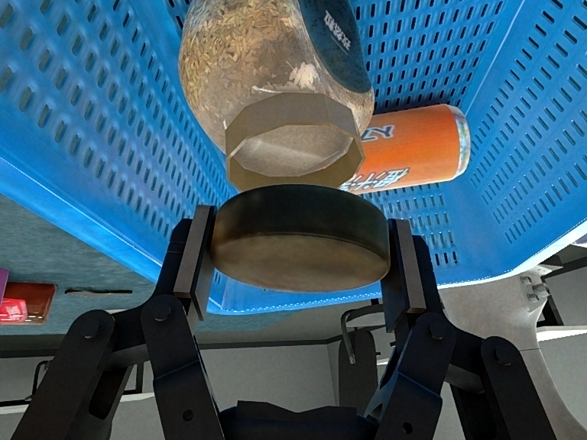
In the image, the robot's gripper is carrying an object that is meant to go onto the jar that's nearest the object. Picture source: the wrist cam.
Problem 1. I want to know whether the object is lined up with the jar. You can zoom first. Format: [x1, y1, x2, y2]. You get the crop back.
[180, 100, 480, 400]
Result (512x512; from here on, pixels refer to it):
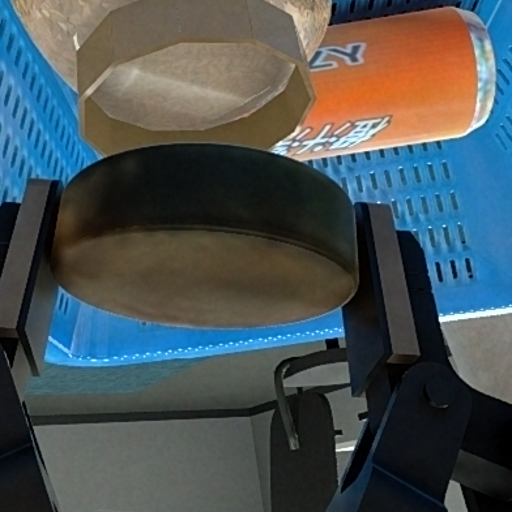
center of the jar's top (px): [196, 117]
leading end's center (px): [206, 216]
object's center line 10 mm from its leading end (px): [204, 257]
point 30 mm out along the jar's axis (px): [211, 228]
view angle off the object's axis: 64.7 degrees
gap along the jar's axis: 26.8 mm
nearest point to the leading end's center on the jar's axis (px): [209, 215]
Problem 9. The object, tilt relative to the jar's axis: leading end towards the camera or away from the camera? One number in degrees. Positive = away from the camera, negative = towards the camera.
1.2
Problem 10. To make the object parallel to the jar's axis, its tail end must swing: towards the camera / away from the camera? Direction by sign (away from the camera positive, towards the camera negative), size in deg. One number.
1.2
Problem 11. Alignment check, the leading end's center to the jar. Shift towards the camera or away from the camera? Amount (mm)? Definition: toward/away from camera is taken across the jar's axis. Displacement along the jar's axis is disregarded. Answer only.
0.6 mm towards
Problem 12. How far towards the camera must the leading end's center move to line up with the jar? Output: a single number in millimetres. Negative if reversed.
0.6
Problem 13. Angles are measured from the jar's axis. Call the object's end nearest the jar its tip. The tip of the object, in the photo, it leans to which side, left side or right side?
right
